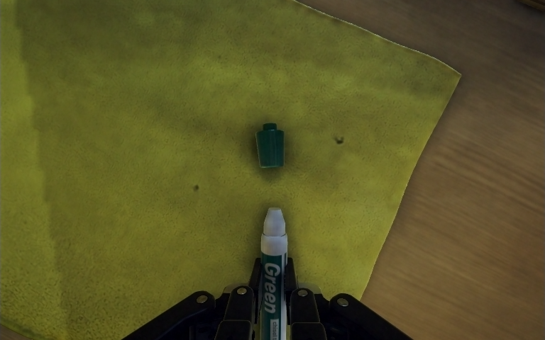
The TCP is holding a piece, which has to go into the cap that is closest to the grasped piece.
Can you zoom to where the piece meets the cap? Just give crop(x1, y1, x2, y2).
crop(210, 140, 360, 290)
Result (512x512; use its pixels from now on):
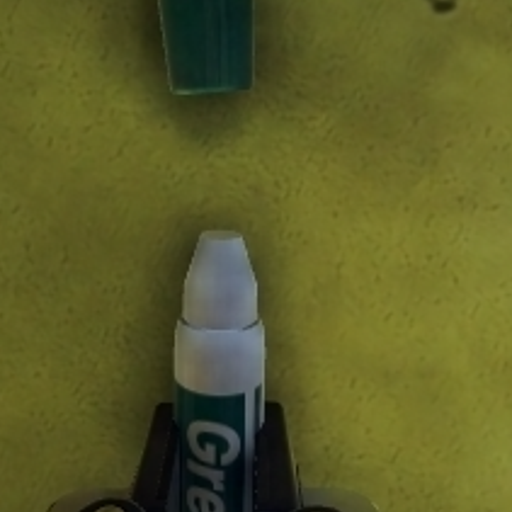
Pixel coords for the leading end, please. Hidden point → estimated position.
[220, 234]
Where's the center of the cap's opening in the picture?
[212, 91]
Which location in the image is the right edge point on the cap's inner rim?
[250, 88]
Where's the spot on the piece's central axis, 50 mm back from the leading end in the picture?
[218, 482]
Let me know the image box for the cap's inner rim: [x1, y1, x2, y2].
[174, 88, 250, 93]
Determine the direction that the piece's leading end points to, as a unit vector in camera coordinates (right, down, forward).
[0.01, -1.00, -0.05]
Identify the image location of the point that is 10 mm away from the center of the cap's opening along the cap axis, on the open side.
[215, 142]
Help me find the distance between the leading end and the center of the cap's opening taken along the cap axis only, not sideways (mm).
28.1 mm
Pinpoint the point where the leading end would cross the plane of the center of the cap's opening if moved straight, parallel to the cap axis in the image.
[211, 91]
